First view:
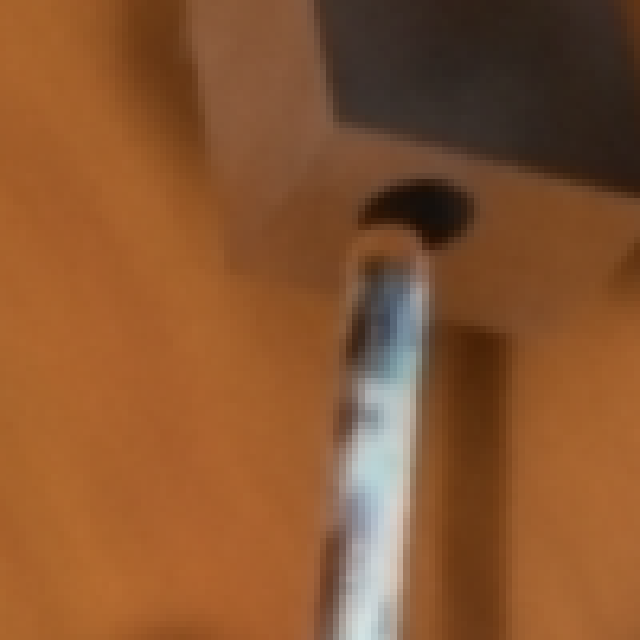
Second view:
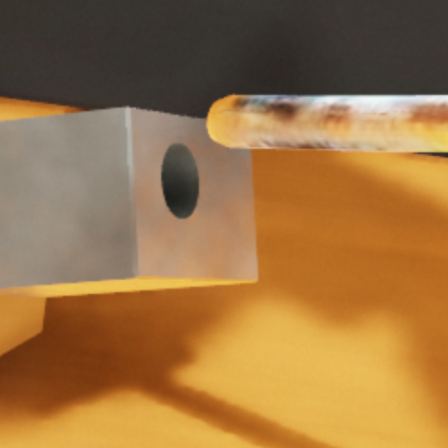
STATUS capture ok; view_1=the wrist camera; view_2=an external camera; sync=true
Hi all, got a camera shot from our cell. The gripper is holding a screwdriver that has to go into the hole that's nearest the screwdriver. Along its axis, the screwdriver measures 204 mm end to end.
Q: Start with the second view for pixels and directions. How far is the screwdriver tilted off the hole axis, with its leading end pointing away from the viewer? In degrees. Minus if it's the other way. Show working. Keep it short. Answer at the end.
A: If it were straight, the screwdriver would be seen about 63° from end-on
It's seen about 56° from end-on
Its back end leans 63 - 56 = 7° toward the viewer, so its leading end points away from the viewer
Answer: 7

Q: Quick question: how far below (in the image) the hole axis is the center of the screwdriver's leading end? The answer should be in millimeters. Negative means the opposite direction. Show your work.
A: Leading end at (218, 120), hole at (180, 180)
Gap along the axis ≈ 9.8 mm
Pushed straight in, it lands at (149, 128)
Its miss has a component of 55.5 px toward the top of the picture
Scale that way ≈ 7.79 px/mm
Offset = 55.5 / 7.79 = 7.1 mm
Answer: -7.1

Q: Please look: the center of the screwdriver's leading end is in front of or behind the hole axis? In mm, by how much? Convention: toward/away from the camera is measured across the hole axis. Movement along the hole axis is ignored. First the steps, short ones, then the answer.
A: The second view: leading end at (218, 120), hole at (180, 180)
The first view: leading end at (389, 241), hole at (417, 216)
Let g be the gap along the axis, d the offset away from the second view's camera, and s the offset downward in the second view
s ≈ -7.1 mm
In the second view it looks 5.4 mm out along the axis: 0.89 g + 0.46 d + 0.01 s = 5.4
In the first view it looks -2.7 mm across the axis (right is positive): 0.87 d - 0.49 s = -2.7
Solving: g = 9.8 mm, d = -7.1 mm
Answer: In front, 7.1 mm

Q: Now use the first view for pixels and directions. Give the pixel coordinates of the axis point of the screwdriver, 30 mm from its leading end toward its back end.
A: (377, 552)

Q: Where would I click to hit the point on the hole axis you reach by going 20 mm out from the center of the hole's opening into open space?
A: (451, 397)

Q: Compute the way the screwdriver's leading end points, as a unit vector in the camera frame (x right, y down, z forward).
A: [0.02, -0.89, 0.45]

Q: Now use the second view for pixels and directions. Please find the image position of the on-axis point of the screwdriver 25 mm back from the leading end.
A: (391, 127)

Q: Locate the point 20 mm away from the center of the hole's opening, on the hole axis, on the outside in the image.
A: (321, 167)

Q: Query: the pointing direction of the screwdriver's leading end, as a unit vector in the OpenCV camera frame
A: [-0.80, -0.06, 0.60]

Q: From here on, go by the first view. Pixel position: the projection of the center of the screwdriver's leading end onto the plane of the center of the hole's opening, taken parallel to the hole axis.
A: (373, 152)
